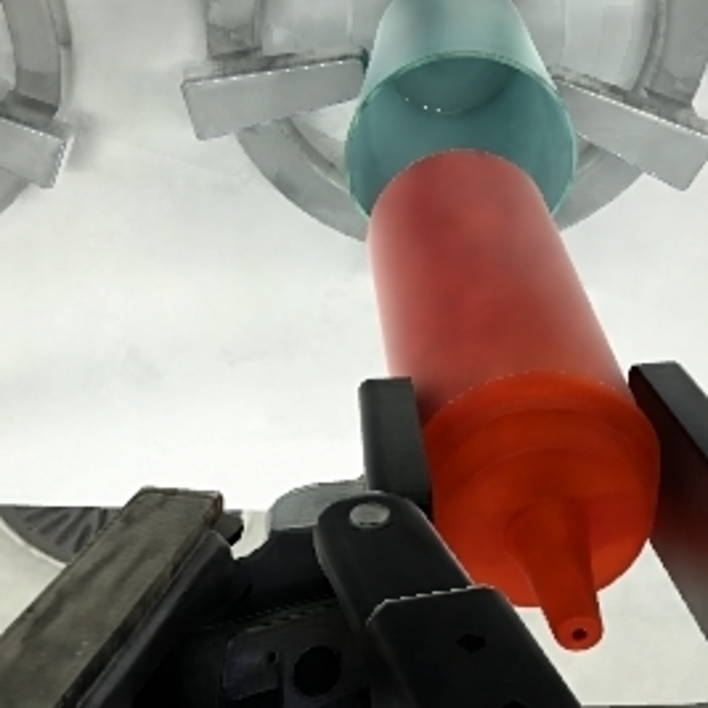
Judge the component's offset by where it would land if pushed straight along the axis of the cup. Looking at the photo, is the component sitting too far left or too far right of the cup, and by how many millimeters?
Too far left, 2 mm

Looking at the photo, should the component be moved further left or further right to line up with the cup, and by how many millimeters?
Further right, 2 mm

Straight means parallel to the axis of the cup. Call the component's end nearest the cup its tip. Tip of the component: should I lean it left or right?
Right.

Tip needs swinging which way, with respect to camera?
Toward the camera.

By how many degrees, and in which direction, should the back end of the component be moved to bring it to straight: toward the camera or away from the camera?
5°, away from the camera

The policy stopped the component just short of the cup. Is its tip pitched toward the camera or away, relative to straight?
Its tip is pitched away from the camera.
